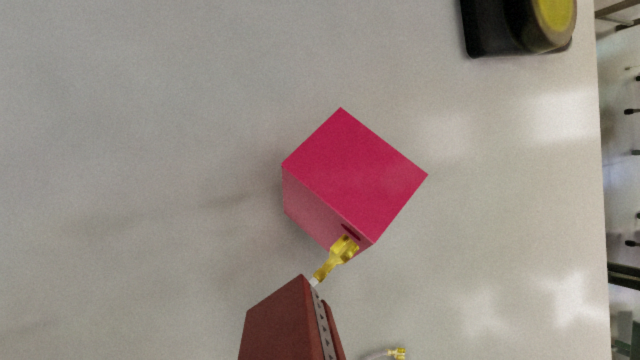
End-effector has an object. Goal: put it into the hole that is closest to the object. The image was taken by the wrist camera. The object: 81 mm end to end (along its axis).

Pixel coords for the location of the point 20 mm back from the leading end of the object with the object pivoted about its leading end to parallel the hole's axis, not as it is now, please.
[313, 287]
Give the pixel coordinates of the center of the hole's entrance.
[350, 232]
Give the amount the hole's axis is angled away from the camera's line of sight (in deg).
73°
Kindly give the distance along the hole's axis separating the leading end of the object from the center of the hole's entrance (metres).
0.002 m
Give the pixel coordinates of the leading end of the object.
[352, 239]
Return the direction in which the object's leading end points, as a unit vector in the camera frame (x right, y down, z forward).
[0.64, -0.60, 0.48]
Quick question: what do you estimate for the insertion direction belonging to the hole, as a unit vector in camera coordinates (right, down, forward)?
[0.65, -0.68, 0.34]
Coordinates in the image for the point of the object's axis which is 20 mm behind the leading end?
[314, 285]
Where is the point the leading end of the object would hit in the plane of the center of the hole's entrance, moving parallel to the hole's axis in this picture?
[355, 236]
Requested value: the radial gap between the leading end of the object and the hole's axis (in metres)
0.002 m
